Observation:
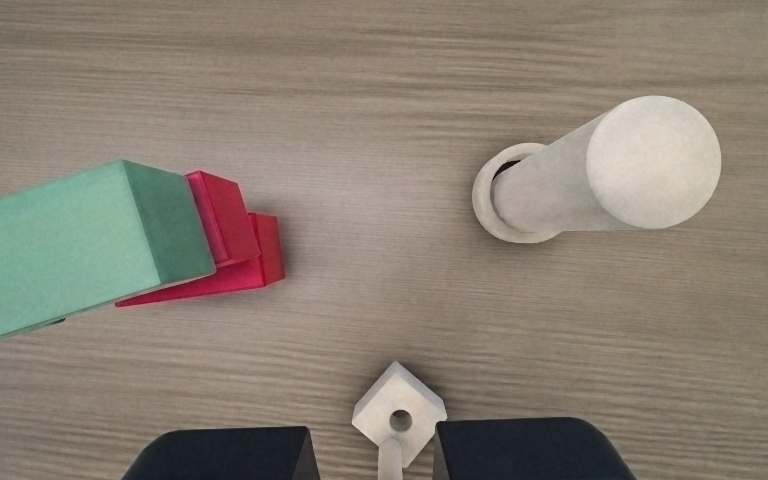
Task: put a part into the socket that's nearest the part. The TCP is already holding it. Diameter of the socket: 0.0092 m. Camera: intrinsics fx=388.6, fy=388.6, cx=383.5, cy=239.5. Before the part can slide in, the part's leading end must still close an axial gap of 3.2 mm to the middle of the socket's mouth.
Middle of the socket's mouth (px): (400, 421)
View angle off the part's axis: 34 deg
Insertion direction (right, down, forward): [0.03, -0.01, 1.00]

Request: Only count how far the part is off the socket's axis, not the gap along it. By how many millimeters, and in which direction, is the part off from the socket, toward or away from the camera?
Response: 9.4 mm away from the camera

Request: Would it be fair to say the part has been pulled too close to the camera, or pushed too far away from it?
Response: pushed
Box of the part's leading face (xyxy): [378, 437, 400, 458]
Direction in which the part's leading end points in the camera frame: [0.01, -0.10, 0.99]
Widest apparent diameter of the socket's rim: 23 px
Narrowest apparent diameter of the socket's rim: 22 px
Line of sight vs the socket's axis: 26 deg

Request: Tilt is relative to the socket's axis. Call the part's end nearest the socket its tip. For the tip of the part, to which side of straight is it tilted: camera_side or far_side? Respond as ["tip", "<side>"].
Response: ["tip", "camera_side"]
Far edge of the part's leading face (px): (389, 458)

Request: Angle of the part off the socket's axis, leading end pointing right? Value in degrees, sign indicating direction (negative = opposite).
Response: -1
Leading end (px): (389, 448)
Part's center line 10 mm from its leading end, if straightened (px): (389, 462)
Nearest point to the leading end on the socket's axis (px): (401, 425)
